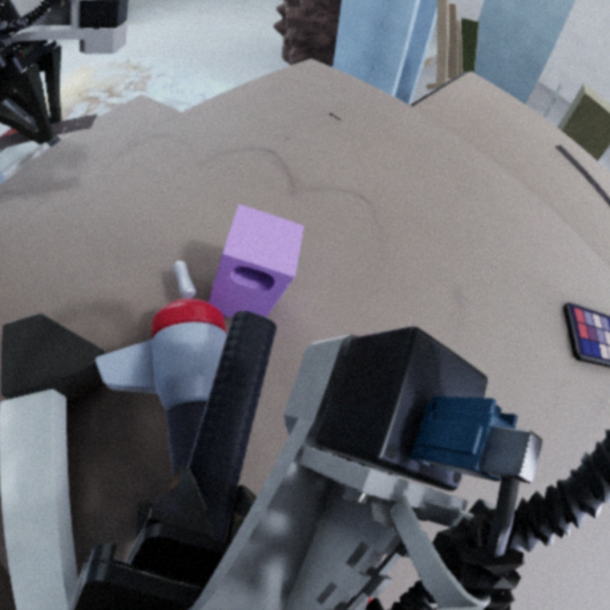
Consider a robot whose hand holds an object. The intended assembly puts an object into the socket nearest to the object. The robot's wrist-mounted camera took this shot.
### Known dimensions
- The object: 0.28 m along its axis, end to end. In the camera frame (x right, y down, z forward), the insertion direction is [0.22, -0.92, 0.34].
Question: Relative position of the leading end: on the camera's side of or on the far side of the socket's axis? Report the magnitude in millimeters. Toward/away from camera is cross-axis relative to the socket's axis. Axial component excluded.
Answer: Camera's side, 8.3 mm
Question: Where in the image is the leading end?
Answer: [254, 322]
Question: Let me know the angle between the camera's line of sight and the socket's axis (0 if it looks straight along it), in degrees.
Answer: 57.8°
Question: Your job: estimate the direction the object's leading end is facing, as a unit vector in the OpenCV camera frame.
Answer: [0.23, -0.84, 0.49]
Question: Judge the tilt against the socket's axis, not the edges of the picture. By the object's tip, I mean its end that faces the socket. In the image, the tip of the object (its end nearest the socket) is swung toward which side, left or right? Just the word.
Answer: right
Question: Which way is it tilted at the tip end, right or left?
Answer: right
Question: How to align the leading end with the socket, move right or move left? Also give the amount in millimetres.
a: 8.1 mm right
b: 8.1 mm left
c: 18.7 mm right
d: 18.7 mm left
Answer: b
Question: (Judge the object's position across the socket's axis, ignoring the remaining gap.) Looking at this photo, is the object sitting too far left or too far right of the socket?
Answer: It's sitting too far right.
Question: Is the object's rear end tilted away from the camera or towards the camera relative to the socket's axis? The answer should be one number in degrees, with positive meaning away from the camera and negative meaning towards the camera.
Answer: -9.9
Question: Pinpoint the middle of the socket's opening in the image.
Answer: [252, 278]
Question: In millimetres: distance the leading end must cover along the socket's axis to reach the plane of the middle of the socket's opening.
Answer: 36.8 mm
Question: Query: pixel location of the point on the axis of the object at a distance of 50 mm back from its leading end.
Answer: [235, 391]
